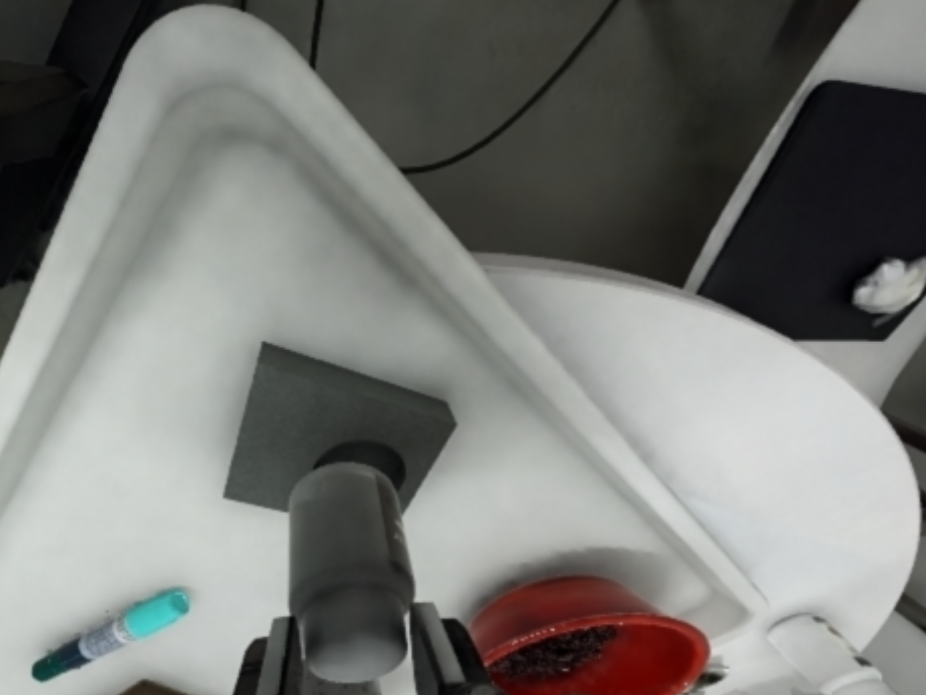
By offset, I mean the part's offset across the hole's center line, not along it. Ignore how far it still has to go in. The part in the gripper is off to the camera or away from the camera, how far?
To the camera, 11 mm.
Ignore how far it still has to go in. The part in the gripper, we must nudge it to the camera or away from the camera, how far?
Away from the camera, 11 mm.
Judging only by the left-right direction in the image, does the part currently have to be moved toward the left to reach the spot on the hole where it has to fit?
No
